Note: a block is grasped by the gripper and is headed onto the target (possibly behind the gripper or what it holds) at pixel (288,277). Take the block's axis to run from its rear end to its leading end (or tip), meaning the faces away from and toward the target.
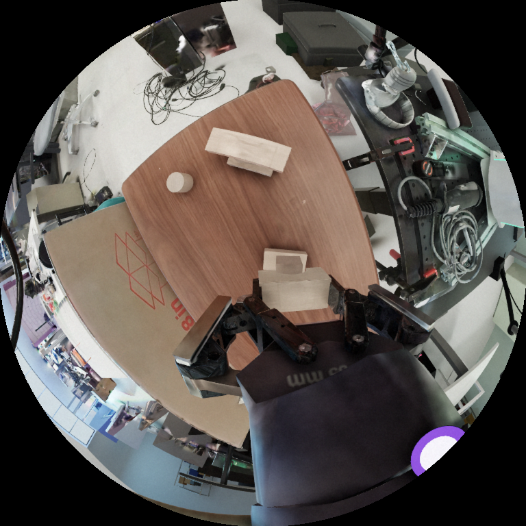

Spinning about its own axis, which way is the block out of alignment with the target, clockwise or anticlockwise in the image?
It's out anticlockwise.
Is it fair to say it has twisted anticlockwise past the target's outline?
Yes
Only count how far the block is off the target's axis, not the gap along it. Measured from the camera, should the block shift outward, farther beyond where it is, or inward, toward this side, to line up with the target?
Outward
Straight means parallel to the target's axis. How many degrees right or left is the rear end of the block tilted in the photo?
7° right.
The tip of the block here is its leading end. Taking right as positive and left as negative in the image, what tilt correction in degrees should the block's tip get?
7°
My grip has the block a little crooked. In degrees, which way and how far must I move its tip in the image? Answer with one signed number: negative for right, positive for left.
-7°
